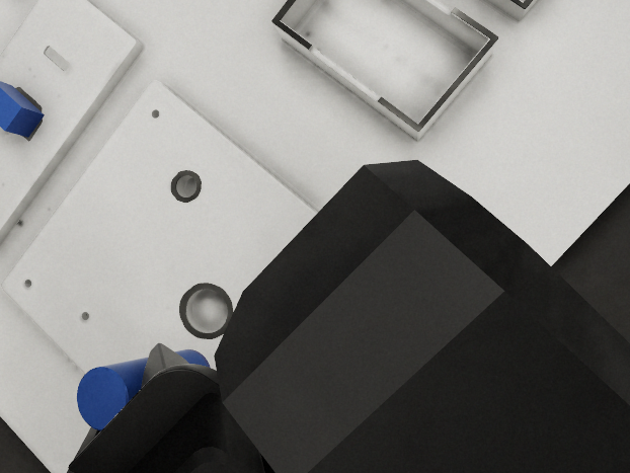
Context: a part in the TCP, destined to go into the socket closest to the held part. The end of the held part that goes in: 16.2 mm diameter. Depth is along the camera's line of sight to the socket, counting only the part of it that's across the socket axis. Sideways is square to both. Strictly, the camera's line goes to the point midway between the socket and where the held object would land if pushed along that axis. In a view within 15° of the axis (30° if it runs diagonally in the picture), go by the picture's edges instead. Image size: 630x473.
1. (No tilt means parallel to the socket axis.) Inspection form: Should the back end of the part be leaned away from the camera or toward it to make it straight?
The back end should be leaned 5° toward the camera.

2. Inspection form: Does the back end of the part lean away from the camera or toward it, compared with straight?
The back end leans 5° away from the camera.

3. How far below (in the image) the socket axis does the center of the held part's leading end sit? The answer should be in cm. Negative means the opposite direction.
1.76

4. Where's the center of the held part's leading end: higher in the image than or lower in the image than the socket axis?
lower

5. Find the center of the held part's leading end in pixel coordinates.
(190, 374)

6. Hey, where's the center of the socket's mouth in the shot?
(206, 311)

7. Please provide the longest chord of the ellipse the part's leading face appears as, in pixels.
51

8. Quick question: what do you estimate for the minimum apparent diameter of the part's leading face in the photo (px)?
43

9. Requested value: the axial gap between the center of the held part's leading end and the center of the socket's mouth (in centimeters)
3.63

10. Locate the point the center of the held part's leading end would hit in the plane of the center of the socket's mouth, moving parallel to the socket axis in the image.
(222, 354)
